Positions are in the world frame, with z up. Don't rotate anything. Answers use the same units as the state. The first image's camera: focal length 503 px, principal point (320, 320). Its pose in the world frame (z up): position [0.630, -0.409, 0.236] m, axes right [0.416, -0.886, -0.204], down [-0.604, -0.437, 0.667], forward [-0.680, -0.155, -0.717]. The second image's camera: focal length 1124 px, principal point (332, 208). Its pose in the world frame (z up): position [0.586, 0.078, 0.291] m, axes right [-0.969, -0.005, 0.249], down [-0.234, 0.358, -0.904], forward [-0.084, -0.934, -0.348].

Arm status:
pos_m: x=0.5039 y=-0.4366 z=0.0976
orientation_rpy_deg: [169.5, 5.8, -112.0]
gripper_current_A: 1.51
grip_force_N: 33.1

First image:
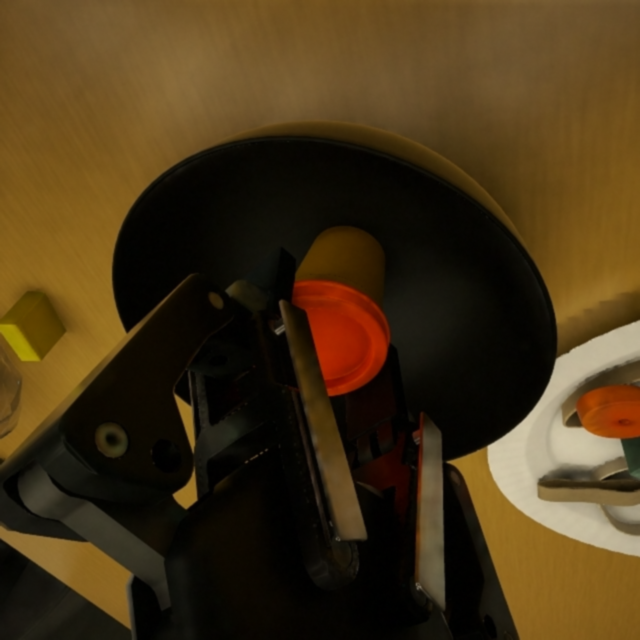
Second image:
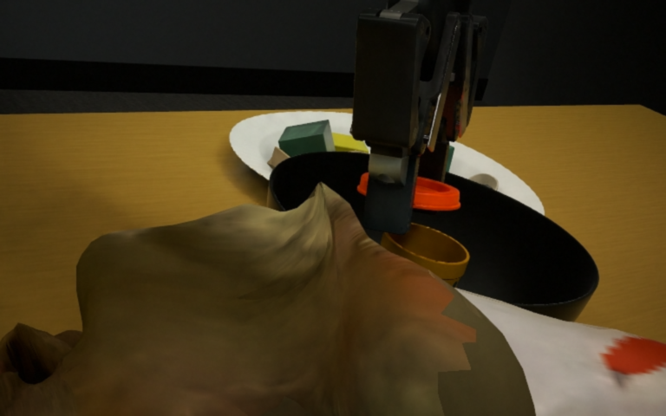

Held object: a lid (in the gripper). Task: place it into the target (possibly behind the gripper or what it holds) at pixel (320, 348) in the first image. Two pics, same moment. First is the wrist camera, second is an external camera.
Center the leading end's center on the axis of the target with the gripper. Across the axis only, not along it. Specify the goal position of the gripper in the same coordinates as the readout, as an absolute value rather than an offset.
x=0.4869 y=-0.4436 z=0.0976
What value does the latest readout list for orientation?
[169.5, 5.8, -112.0]
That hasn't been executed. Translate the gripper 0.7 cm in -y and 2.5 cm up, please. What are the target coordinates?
x=0.5039 y=-0.4436 z=0.1226
